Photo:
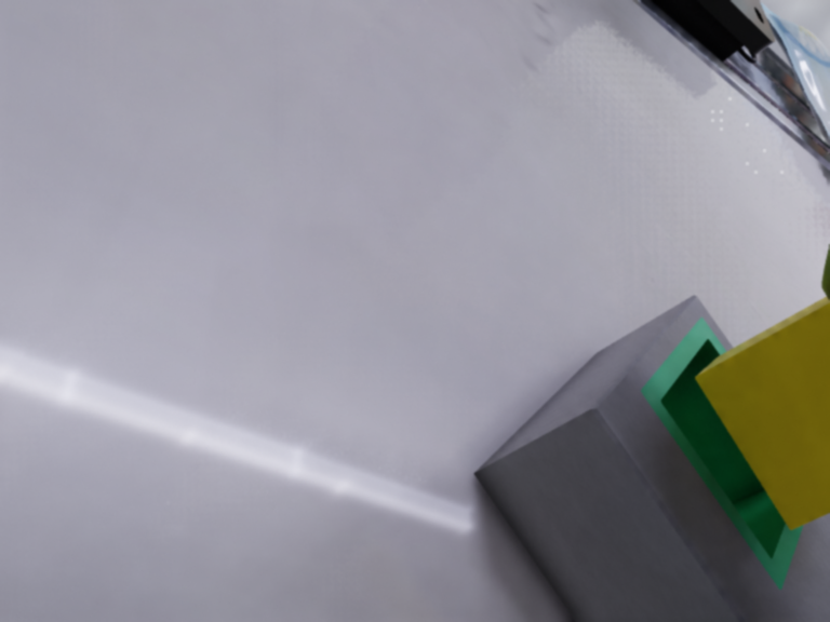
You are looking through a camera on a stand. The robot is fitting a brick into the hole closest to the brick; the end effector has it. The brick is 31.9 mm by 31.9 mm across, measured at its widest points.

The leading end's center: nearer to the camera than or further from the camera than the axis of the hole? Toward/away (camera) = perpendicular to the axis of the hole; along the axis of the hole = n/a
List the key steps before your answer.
Leading end at (750, 435), hole at (737, 439)
Gap along the axis ≈ 3.7 mm
Pushed straight in, it lands at (734, 443)
Its miss has a component of 3.9 px nearer to the camera
Scale that way ≈ 2.08 px/mm
Offset = 3.9 / 2.08 = 1.9 mm
Final answer: Nearer

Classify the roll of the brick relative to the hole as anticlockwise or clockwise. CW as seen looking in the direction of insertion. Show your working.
Across its leading end, its midline runs from (706, 366) to (795, 507)
Matched to the hole, that would run from (705, 368) to (796, 503)
So it's rolled about 8° clockwise
Final answer: Clockwise

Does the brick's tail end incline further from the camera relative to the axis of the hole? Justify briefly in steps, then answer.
If it were straight, the brick would be seen about 67° from end-on
It's seen about 79° from end-on
Its tail end leans 79 - 67 = 12° further from the camera, so its leading end points nearer to the camera
Final answer: Yes

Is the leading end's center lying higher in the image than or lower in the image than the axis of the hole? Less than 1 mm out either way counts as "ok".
ok

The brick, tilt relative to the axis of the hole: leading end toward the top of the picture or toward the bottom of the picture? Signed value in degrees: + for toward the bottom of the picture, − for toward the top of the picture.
2

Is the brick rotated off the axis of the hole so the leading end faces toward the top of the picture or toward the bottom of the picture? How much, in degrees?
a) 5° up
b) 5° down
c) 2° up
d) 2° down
d

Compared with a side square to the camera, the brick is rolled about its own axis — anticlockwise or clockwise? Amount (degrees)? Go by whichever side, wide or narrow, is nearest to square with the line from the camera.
7° anticlockwise
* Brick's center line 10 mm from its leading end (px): (797, 412)
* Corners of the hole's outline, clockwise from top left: (708, 338), (804, 473), (771, 559), (660, 400)
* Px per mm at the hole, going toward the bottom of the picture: 5.1
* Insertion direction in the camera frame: [-0.65, 0.48, 0.59]
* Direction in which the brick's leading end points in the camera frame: [-0.75, 0.51, 0.41]
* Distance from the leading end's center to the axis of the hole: 1.9 mm
